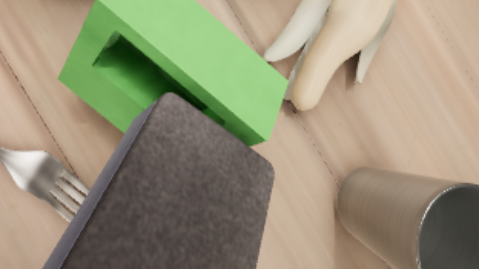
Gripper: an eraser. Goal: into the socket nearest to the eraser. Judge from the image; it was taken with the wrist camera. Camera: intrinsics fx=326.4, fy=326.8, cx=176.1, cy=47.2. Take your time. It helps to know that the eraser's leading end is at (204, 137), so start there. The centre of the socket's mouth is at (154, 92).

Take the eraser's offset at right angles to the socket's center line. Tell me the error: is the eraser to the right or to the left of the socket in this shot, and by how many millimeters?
To the right, 26.4 millimeters
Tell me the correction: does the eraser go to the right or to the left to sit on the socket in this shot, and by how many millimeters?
To the left, 26.4 millimeters
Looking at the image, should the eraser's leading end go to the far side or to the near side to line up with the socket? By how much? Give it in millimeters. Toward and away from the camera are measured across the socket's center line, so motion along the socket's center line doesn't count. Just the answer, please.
0.4 mm to the near side
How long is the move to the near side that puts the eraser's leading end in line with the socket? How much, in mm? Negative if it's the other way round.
0.4
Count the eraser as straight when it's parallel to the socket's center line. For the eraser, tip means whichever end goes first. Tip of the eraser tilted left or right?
Left
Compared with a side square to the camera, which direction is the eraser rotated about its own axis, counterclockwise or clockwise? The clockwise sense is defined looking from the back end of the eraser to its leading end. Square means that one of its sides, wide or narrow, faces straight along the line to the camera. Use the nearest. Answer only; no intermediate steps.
Clockwise
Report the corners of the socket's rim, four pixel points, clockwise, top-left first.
(114, 29), (227, 122), (186, 143), (91, 65)
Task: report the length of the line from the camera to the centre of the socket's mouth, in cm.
13.5 cm
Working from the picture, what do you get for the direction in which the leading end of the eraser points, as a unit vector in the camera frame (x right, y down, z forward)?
[0.39, -0.64, 0.66]
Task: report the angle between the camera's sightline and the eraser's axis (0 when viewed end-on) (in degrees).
59.8
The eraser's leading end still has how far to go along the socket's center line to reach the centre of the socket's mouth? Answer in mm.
4.9 mm
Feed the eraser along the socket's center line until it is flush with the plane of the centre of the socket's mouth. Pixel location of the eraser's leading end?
(209, 127)
